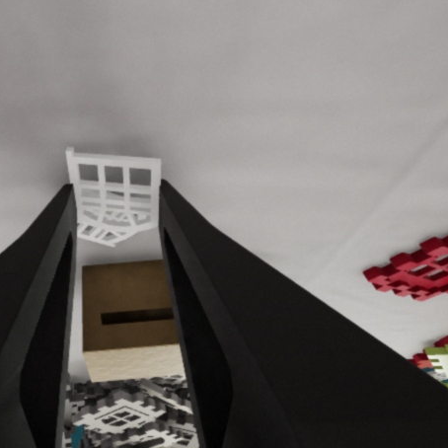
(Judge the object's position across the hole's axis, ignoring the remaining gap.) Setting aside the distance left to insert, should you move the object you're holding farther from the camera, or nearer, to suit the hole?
Nearer
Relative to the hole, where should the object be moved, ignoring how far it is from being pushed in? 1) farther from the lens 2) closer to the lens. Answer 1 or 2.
2
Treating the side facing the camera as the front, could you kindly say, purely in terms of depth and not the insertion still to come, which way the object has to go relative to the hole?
Toward the front
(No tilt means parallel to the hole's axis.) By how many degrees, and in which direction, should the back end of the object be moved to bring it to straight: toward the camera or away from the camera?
9°, toward the camera
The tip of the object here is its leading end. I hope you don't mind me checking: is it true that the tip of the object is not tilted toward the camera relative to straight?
No
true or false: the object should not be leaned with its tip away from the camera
false
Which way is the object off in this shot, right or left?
It's off to the left.
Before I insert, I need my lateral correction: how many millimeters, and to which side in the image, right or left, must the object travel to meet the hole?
8 mm, right
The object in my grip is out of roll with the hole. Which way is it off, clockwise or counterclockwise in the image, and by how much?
Clockwise, by 13°.
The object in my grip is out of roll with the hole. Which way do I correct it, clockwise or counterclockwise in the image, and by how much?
Counterclockwise, by 13°.
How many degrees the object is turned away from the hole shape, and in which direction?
13° clockwise
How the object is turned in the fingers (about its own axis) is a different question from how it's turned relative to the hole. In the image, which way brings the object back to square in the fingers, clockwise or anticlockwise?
anticlockwise
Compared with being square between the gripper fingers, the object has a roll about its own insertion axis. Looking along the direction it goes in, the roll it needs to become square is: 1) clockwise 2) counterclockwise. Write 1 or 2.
2
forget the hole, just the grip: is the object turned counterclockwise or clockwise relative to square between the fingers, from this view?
clockwise
